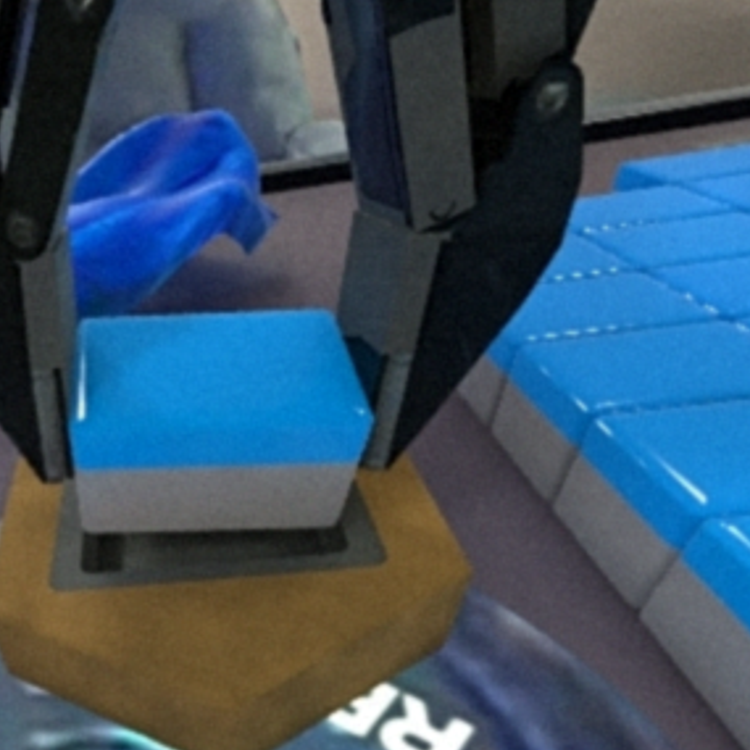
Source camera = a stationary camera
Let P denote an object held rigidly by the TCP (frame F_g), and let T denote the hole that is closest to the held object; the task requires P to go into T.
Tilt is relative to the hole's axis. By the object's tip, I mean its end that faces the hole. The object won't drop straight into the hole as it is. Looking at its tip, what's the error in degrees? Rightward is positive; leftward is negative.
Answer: -6°
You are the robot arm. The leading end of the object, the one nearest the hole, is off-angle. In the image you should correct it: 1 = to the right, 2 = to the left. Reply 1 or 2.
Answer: 1
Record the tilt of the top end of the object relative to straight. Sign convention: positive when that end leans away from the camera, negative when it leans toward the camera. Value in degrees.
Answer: -8°
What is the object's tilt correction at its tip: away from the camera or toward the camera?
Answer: The tip needs 8° toward the camera.
